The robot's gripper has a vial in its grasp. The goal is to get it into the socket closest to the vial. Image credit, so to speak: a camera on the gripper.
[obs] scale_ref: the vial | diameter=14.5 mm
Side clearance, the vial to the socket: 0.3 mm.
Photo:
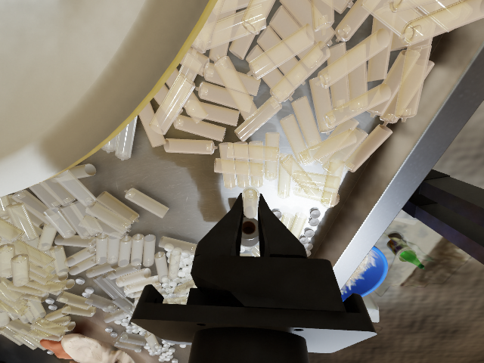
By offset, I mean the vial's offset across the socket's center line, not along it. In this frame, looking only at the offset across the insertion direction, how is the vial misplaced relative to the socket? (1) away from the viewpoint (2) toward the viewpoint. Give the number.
1
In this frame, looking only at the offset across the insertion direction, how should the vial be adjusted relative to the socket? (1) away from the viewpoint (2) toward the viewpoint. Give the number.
2
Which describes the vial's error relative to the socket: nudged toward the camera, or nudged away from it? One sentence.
It's nudged away from the camera.
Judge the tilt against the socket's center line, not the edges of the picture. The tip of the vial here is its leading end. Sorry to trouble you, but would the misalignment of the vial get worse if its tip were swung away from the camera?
Yes
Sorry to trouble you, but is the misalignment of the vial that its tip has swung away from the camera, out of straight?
Yes
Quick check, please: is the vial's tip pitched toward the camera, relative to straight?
No
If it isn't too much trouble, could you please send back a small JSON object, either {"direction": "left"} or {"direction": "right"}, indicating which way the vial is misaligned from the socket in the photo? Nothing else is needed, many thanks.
{"direction": "right"}
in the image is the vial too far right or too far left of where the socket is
too far right
